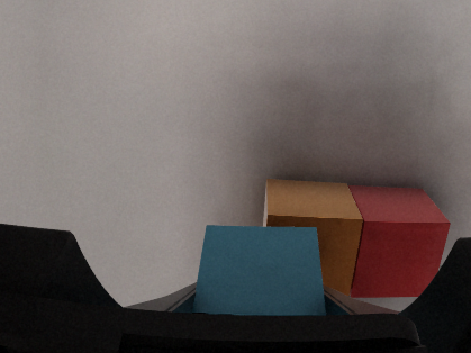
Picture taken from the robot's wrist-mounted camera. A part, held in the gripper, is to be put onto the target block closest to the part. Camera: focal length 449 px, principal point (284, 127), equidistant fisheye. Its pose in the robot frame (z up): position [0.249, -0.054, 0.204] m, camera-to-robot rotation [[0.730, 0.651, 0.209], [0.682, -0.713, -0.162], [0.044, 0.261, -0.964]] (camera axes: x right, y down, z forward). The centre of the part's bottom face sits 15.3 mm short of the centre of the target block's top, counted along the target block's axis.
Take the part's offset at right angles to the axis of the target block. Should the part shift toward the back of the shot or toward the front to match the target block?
Toward the back

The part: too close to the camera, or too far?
Too close

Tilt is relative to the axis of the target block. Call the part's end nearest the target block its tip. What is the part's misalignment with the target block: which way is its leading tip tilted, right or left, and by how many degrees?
Right, 2 degrees

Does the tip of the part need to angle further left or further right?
Further left

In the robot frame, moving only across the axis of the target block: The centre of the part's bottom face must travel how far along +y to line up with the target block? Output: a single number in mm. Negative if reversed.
8.6

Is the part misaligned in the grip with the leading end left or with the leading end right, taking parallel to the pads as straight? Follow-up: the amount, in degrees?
Right, 1°

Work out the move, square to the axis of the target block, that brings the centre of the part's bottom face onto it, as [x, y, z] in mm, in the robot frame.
[20.5, 8.6, 0.0]

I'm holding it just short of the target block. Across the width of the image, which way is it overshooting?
To the left.

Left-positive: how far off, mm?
20.1 mm

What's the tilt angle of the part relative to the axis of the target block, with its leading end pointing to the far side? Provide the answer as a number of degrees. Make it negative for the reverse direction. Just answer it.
-14

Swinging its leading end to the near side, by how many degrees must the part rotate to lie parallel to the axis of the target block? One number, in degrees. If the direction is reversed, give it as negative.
-14

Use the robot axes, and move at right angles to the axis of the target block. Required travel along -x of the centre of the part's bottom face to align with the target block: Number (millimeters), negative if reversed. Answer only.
-20.5

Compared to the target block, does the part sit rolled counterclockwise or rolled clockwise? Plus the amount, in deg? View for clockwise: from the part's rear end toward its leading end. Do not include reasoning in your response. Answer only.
Counterclockwise, 4°

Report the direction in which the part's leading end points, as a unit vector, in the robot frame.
[-0.15, 0.19, -0.97]

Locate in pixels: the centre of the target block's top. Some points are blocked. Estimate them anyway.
(310, 258)

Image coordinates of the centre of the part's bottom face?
(261, 263)

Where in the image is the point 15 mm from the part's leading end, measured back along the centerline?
(260, 293)

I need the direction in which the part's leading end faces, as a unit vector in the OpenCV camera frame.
[-0.02, -0.49, 0.87]

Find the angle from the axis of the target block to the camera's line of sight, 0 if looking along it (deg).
32°

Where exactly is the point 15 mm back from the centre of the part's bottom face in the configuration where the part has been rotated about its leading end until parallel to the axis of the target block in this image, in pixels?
(261, 285)

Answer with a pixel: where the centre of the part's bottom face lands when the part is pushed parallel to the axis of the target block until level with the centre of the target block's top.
(261, 244)

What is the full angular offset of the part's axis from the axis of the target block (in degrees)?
14°
